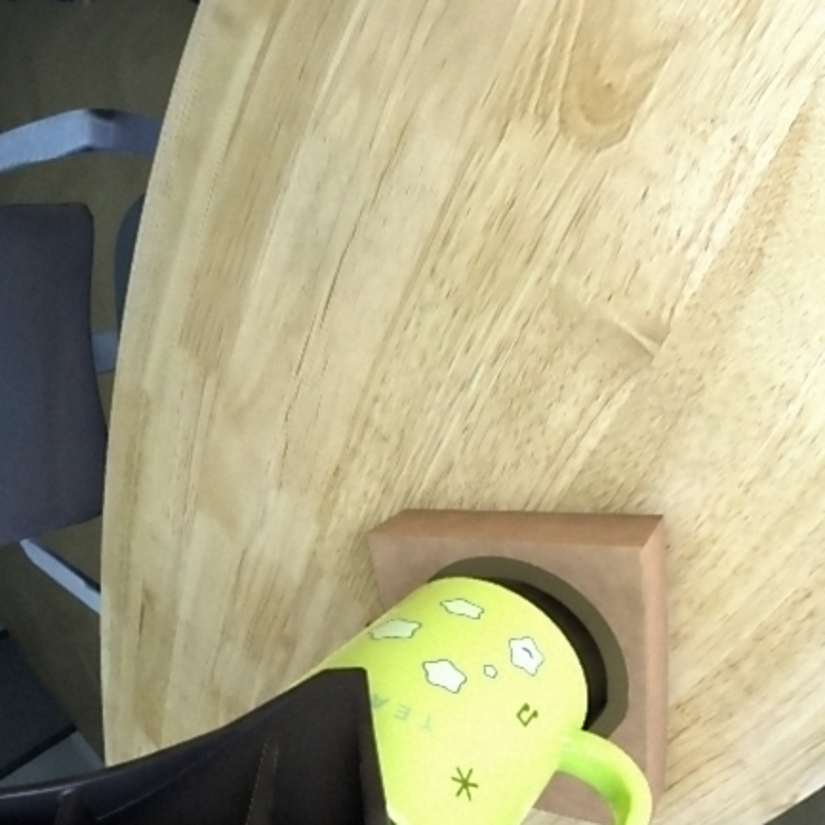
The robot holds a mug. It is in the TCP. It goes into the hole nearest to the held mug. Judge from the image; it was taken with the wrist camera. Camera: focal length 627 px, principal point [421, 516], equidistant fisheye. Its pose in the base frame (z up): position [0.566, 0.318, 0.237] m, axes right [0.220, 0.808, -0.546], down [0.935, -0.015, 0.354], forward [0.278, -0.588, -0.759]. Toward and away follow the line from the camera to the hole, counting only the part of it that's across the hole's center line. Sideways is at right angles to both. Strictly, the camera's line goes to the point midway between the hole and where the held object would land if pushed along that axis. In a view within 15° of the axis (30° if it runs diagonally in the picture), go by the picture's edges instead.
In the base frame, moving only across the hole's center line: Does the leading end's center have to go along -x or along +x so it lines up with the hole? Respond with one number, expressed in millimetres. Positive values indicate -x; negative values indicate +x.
-20.2

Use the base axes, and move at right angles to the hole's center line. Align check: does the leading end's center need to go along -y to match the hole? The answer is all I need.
Yes

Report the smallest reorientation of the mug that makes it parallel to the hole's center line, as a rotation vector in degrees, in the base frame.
[-1, 0, 0]

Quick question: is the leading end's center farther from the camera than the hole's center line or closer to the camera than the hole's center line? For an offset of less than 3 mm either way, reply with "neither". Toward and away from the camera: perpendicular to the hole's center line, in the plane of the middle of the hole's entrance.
Closer

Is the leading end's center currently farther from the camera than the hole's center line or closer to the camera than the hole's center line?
Closer

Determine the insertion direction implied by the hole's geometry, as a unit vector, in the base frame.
[0.00, 0.00, -1.00]

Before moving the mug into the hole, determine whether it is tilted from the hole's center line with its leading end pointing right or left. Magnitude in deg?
0 degrees

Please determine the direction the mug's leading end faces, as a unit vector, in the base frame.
[-0.01, 0.01, -1.00]

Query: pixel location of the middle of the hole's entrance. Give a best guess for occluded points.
[513, 667]

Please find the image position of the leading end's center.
[487, 672]

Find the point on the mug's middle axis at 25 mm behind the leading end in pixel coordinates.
[452, 710]

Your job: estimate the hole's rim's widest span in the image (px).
198

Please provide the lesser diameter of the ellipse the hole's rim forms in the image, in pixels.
145

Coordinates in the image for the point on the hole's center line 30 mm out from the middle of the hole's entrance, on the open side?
[480, 706]

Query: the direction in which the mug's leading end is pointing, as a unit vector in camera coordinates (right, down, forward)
[0.55, -0.36, 0.75]

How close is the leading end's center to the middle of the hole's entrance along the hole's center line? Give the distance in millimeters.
33.9 mm

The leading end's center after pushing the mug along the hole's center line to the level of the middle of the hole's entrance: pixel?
[524, 629]

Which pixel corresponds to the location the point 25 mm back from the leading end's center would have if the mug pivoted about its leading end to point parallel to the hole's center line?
[453, 710]

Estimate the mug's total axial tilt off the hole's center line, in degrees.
1
